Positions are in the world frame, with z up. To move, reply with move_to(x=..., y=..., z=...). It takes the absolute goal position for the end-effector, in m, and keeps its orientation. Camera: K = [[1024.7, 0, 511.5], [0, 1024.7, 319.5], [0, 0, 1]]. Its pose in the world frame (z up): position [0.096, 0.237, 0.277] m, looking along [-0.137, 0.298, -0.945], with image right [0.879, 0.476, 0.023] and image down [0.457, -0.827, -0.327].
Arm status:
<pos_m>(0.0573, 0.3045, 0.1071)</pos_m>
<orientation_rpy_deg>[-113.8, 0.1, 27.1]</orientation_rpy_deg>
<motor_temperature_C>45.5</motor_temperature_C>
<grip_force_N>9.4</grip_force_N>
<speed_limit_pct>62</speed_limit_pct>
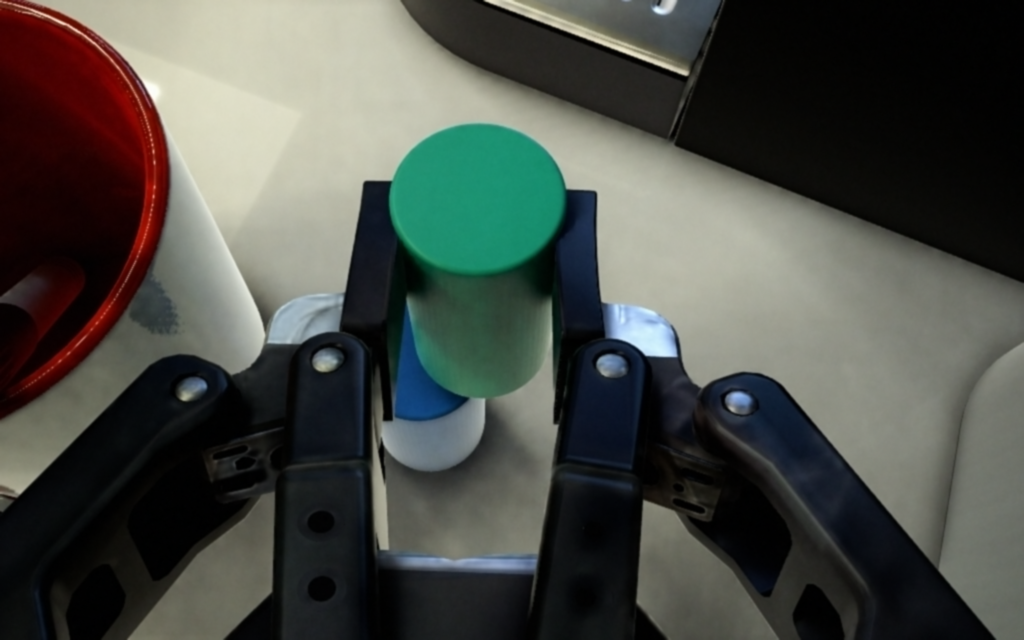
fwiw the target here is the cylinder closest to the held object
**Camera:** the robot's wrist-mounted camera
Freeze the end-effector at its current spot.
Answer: move_to(x=0.0573, y=0.3045, z=0.1071)
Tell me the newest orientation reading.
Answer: [-113.8, 0.1, 27.1]
